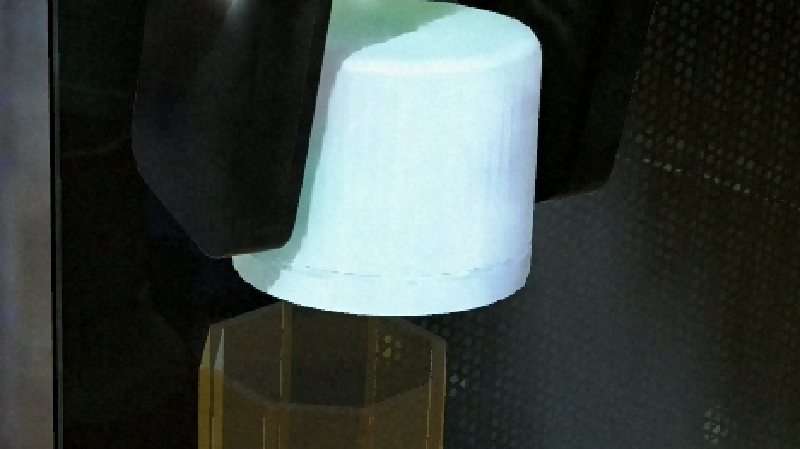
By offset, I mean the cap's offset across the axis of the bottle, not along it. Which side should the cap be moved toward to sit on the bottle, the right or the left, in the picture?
left
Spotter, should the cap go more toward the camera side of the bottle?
Yes
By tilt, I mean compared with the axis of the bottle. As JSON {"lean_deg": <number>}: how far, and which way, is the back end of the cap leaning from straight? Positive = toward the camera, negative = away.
{"lean_deg": -5}
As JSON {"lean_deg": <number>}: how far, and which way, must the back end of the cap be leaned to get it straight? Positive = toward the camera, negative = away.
{"lean_deg": 5}
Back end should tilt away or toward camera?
toward
